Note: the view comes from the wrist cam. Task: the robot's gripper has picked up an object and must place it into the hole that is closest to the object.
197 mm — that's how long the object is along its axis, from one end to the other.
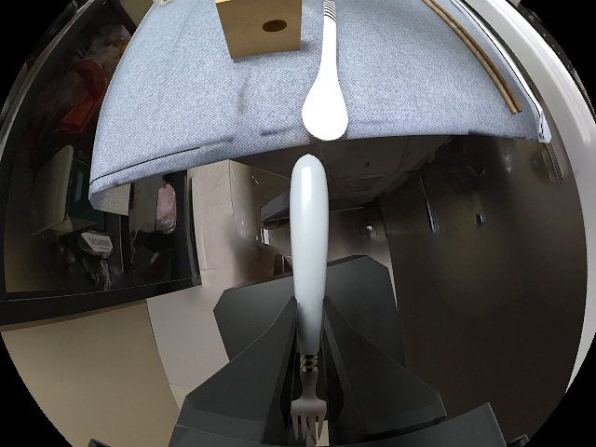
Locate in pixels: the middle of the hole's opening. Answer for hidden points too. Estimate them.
(274, 25)
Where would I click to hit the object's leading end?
(308, 154)
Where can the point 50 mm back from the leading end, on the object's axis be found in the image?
(309, 263)
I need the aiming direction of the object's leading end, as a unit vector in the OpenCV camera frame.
[-0.01, -1.00, -0.05]
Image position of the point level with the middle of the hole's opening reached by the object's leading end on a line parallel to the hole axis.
(285, 30)
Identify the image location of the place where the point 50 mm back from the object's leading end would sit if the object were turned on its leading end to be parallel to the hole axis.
(324, 265)
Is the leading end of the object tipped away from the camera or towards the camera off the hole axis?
towards
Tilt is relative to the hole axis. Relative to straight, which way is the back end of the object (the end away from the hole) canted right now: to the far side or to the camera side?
Far side
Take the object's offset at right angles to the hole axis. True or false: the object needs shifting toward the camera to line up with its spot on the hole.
True
